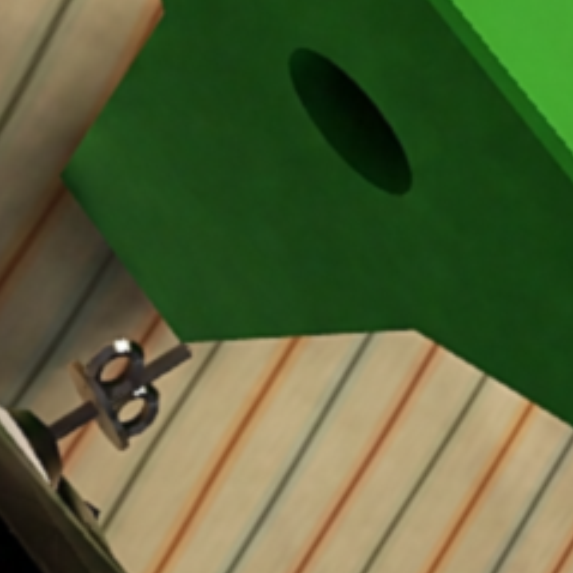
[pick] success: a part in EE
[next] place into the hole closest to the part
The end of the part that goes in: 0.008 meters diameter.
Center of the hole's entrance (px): (348,121)
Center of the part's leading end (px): (190,347)
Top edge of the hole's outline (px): (291,51)
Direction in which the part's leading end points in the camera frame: [0.86, -0.49, 0.17]
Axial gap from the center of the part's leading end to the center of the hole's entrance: 13 mm
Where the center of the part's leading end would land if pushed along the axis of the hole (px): (403,187)
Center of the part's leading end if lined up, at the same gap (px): (136,278)

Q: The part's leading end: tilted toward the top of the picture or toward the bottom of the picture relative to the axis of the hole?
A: Down
